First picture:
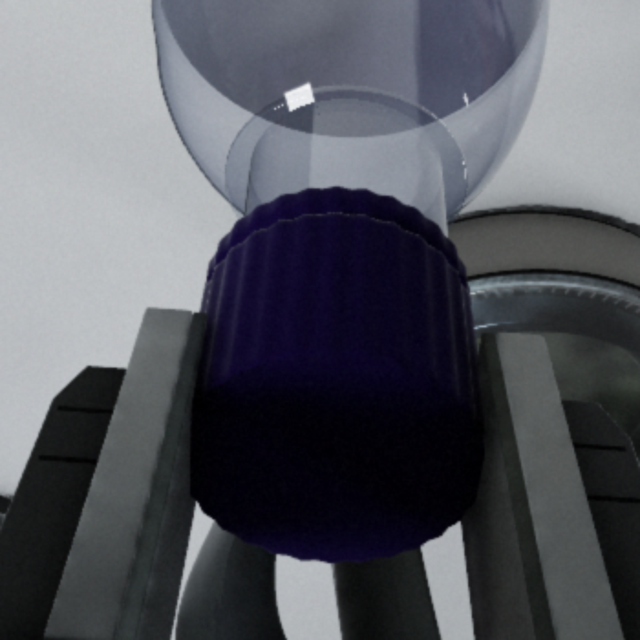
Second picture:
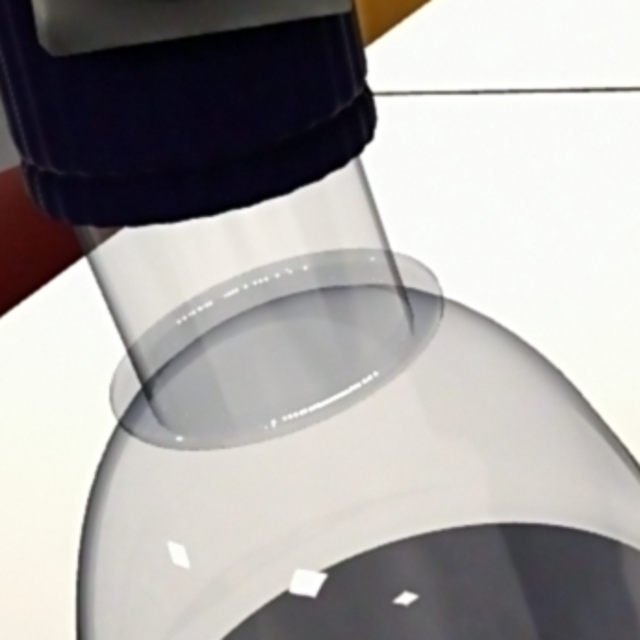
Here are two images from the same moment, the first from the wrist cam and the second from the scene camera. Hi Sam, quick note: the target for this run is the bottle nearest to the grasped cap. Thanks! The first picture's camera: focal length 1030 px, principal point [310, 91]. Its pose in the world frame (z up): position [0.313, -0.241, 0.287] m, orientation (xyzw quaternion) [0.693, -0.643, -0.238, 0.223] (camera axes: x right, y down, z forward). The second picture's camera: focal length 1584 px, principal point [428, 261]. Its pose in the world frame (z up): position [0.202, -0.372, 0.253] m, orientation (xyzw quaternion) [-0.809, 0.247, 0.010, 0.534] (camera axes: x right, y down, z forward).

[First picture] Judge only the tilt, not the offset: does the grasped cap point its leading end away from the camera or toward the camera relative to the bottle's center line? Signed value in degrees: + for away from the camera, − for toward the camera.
7

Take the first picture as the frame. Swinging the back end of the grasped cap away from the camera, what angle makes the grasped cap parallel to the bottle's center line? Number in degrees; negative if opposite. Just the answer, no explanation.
7

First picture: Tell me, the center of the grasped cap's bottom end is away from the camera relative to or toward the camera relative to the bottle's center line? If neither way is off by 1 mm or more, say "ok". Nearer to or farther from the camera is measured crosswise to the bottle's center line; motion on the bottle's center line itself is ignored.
ok

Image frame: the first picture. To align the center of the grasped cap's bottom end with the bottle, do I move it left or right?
right
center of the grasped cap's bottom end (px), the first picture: [336, 289]
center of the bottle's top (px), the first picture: [345, 187]
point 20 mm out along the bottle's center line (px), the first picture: [342, 310]
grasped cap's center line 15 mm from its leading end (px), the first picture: [333, 388]
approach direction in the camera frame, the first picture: [0.04, -0.61, 0.79]
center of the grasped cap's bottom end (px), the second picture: [206, 162]
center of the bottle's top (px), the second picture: [273, 334]
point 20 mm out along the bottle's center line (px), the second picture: [196, 133]
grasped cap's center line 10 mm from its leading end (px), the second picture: [179, 48]
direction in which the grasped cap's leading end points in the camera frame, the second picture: [0.17, 0.91, 0.38]
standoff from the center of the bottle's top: 17.1 mm
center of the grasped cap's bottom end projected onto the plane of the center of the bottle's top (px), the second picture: [271, 331]
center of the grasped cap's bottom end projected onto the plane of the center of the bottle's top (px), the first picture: [340, 186]

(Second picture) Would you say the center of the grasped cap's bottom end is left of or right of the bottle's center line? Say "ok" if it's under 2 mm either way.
ok

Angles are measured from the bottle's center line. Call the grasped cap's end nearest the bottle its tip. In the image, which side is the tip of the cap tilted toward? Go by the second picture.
Left
